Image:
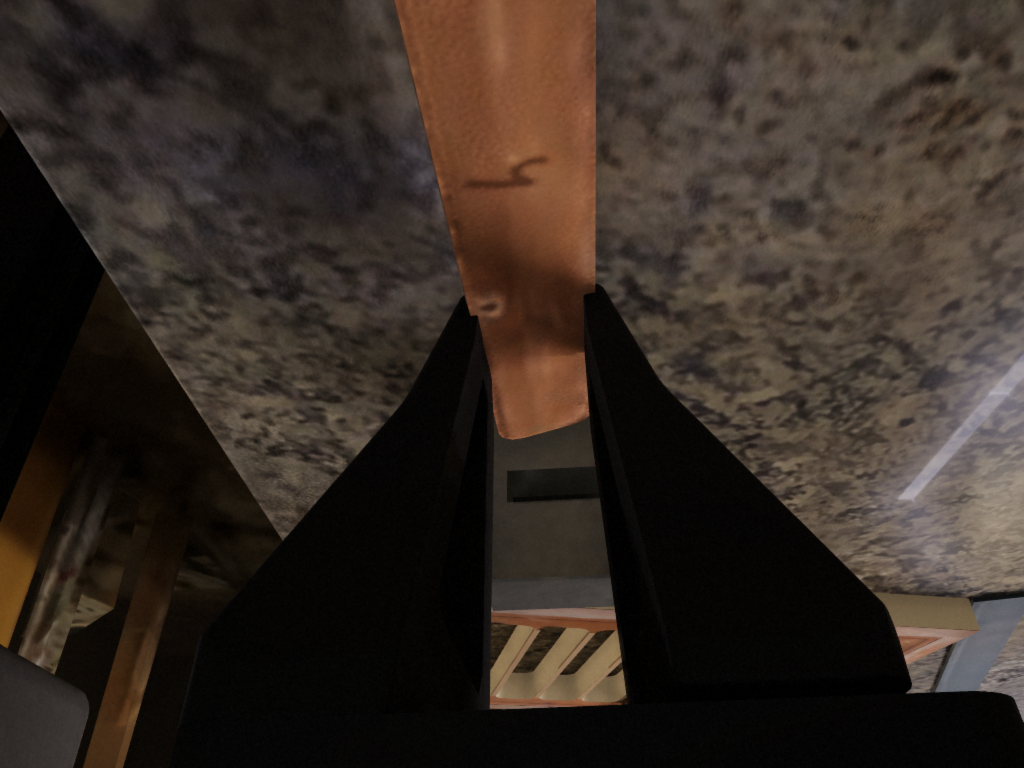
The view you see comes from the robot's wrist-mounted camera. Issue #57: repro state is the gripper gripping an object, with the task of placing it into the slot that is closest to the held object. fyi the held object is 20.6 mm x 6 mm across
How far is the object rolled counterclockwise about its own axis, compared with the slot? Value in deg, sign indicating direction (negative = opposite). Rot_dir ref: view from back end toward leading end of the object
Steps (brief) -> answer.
Across its leading end, its midline runs from (505, 429) to (583, 408)
Matched to the slot, that would run from (504, 421) to (585, 416)
So it's rolled about 14° counterclockwise
Answer: 14
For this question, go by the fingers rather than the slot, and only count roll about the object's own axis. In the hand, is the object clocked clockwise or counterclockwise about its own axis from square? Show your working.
Across its leading end, its midline runs from (505, 429) to (583, 408)
Square in the fingers, that would run from (504, 421) to (585, 416)
So it's rolled about 13° counterclockwise
Answer: Counterclockwise
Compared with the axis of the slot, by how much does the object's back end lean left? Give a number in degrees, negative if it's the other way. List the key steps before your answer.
Leading end at (544, 419)
50 mm back along its center line: (526, 270)
If it were straight, that would be at (523, 251)
The difference has a component of 1.0 px right
At about 6.32 px/mm, that's 1.0 / 6.32 = 0.2 mm
Its back end leans asin(0.2 / 50) = 0° that way
Answer: 0
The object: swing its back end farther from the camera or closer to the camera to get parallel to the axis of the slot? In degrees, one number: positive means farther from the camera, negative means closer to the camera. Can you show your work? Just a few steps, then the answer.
Leading end at (544, 419)
50 mm back along its center line: (526, 270)
If it were straight, that would be at (523, 251)
The difference has a component of 18.8 px closer to the camera
At about 4.56 px/mm, that's 18.8 / 4.56 = 4.1 mm
Its back end leans asin(4.1 / 50) = 5° that way, so its leading end points farther from the camera
Answer: 5
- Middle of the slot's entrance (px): (554, 484)
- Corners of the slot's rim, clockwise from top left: (507, 470), (600, 465), (603, 497), (507, 502)
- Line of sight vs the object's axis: 28°
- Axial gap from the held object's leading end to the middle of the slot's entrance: 30.7 mm
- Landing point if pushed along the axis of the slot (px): (552, 485)
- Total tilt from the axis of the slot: 5°
